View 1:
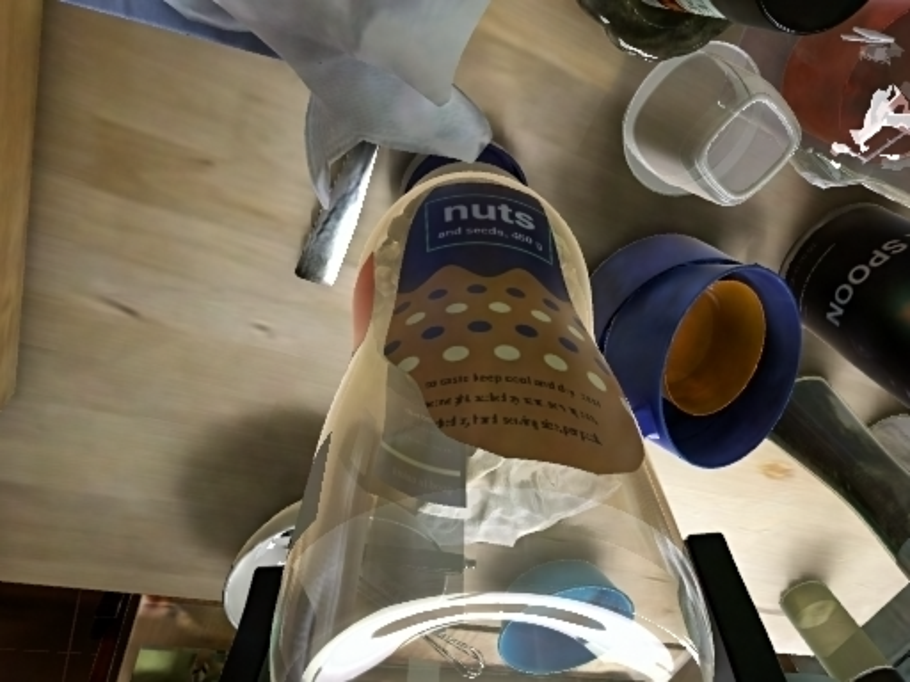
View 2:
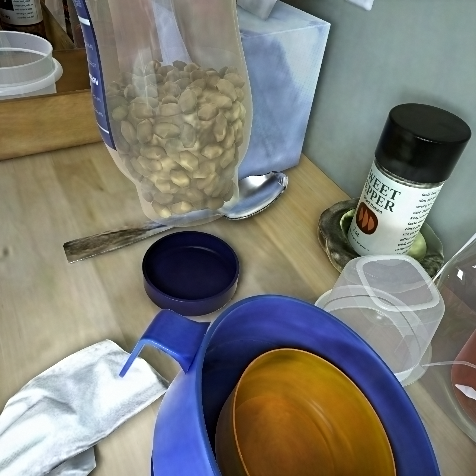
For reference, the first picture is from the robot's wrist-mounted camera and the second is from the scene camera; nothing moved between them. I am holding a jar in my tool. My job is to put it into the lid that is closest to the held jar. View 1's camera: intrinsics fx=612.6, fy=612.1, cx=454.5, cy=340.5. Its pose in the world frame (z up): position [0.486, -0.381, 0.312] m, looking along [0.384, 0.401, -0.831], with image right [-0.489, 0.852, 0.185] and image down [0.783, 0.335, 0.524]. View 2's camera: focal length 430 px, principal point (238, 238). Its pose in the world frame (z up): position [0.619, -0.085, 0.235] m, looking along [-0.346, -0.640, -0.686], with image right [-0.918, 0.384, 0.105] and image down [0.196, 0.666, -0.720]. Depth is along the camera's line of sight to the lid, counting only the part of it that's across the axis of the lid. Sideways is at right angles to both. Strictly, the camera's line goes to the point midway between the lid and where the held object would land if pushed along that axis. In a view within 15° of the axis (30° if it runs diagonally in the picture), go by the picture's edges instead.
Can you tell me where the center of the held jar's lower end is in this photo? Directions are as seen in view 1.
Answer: (468, 230)

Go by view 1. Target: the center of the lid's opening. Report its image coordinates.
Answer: (467, 206)

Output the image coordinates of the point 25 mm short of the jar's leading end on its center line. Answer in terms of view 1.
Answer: (469, 255)

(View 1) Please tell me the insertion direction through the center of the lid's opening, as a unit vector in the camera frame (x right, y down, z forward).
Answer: [-0.19, -0.52, 0.83]

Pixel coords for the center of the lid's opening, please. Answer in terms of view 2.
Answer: (191, 263)

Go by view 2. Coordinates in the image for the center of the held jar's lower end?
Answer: (190, 197)

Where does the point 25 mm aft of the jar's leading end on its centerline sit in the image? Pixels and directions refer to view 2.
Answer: (184, 161)

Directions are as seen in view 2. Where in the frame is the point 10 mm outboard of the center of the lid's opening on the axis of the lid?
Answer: (192, 253)

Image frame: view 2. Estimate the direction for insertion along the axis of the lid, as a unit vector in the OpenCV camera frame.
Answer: [-0.10, 0.72, 0.69]

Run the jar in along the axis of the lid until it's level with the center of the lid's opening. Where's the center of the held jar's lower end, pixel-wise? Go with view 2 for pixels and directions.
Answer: (188, 251)

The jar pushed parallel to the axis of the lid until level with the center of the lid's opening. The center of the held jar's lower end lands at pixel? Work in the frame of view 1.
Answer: (448, 194)

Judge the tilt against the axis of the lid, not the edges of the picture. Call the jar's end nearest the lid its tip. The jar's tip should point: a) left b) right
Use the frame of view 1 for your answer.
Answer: a

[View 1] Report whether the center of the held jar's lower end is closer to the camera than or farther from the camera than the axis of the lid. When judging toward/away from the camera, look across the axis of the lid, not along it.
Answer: Closer

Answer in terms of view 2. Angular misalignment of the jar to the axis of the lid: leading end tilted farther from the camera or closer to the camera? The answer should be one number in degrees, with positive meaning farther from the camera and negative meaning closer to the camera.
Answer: -6

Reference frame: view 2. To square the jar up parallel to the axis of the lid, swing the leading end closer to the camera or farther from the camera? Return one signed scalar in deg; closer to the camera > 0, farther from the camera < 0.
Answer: -6
